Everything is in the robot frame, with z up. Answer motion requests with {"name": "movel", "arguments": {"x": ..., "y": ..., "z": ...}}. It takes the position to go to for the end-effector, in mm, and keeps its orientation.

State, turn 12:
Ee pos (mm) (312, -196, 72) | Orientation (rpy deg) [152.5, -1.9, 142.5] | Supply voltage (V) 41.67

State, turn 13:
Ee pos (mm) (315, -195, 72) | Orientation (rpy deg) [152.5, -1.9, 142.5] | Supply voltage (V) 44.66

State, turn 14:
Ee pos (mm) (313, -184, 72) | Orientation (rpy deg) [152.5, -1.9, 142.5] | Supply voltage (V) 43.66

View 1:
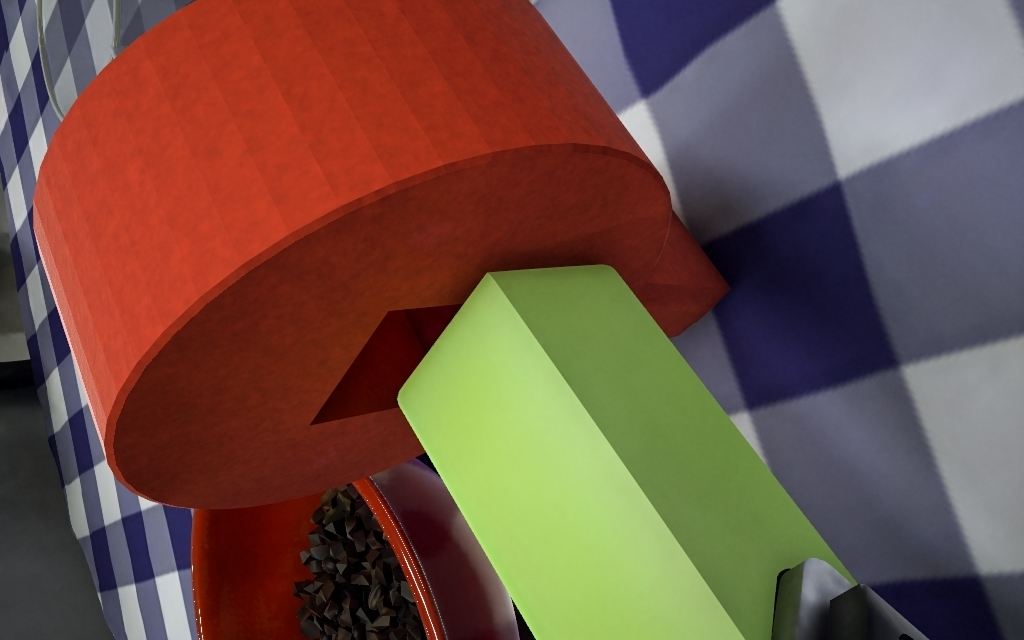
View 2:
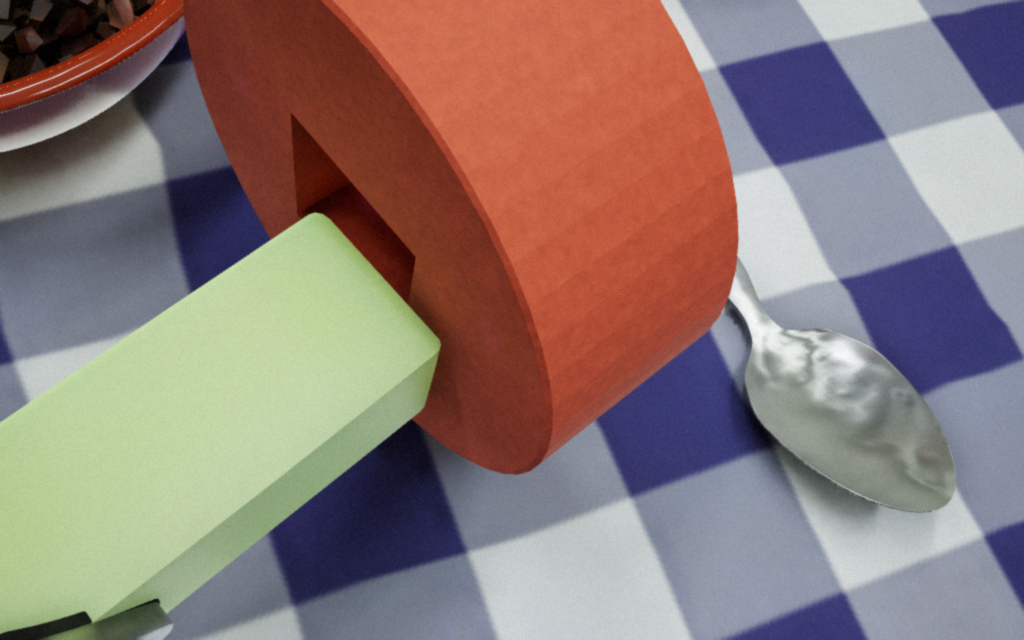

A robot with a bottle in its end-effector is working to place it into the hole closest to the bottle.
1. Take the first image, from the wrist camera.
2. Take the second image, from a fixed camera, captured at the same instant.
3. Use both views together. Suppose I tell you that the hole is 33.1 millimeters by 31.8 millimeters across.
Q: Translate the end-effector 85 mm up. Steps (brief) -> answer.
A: Now at (313, -184, 72)
Move by (0, 0, 85)
x: 313 + 0 = 313
y: -184 + 0 = -184
z: 72 + 85 = 157
Final answer: {"name": "movel", "arguments": {"x": 313, "y": -184, "z": 157}}

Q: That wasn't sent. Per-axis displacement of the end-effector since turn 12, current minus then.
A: (1, 12, 0)
